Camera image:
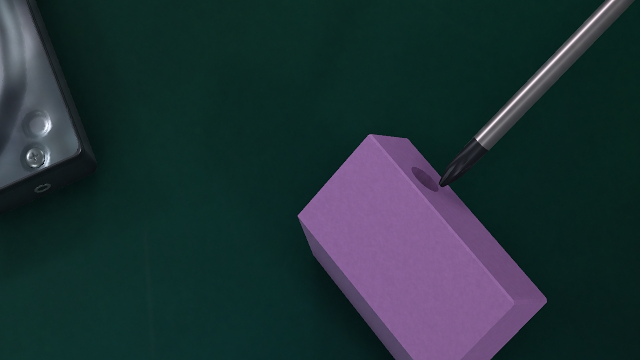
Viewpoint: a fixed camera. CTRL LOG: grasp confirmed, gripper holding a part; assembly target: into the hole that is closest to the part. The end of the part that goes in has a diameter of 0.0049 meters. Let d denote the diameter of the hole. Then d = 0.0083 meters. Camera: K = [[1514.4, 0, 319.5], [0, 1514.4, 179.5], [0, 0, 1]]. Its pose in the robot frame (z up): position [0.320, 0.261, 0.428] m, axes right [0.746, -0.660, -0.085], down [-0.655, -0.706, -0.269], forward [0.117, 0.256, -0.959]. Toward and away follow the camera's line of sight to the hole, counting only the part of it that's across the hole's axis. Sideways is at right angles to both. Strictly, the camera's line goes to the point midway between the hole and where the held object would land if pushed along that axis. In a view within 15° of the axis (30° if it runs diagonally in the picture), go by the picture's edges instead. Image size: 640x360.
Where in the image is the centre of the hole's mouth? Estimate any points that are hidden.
[425, 179]

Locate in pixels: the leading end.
[440, 185]

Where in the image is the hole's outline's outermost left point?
[411, 167]

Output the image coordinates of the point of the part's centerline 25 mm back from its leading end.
[515, 109]

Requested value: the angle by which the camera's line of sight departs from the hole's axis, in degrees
72

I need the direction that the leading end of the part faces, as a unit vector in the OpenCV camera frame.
[-0.67, 0.70, 0.24]

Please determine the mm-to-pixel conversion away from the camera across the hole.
1.3

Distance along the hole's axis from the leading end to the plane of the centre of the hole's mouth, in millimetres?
0.9 mm

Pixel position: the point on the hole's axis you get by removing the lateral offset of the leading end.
[427, 176]

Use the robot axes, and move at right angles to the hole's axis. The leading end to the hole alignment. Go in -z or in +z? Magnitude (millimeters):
2.2 mm +z

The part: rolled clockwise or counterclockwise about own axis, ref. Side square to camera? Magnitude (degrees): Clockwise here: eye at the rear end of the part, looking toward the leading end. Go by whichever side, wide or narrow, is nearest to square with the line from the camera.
21° clockwise

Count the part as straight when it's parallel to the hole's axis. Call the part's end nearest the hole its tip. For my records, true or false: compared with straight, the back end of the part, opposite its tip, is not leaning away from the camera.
False

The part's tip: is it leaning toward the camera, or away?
toward

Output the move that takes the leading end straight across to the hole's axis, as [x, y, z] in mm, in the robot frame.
[-1.2, 3.3, 2.2]

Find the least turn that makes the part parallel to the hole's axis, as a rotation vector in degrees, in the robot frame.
[0, -7, 0]

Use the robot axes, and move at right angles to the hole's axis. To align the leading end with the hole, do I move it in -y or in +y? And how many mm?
3.3 mm +y
